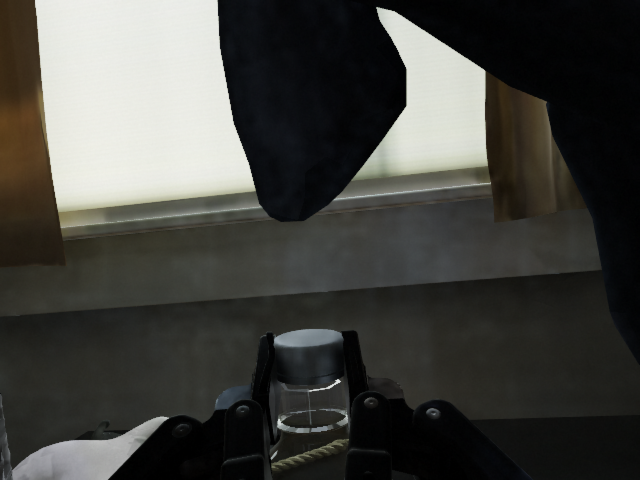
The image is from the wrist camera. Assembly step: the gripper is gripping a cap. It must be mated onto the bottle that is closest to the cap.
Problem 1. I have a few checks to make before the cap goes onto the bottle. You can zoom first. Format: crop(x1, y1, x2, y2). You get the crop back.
crop(250, 290, 370, 410)
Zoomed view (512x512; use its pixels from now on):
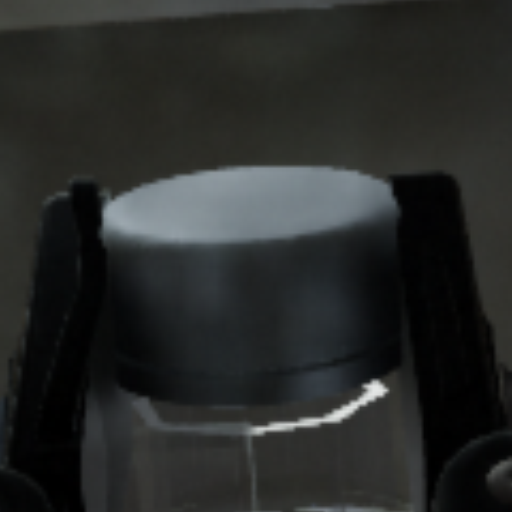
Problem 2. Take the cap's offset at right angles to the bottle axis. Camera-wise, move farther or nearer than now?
Nearer
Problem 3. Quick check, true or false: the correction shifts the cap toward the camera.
True
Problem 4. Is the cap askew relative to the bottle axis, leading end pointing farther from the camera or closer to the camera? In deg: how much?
4 degrees farther
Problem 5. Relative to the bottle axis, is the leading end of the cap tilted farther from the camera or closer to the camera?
farther
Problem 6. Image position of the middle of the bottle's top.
(258, 396)
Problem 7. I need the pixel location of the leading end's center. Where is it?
(258, 352)
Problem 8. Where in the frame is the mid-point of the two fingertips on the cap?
(256, 262)
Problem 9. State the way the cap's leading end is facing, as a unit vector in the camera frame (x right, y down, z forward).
[0.06, 1.00, 0.07]
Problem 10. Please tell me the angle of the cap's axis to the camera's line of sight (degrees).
71
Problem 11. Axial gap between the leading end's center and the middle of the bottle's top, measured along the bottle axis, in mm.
3.1 mm
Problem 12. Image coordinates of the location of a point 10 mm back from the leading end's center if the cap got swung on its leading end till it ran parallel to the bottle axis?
(249, 243)
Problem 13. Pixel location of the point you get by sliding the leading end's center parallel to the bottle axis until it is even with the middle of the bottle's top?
(261, 385)
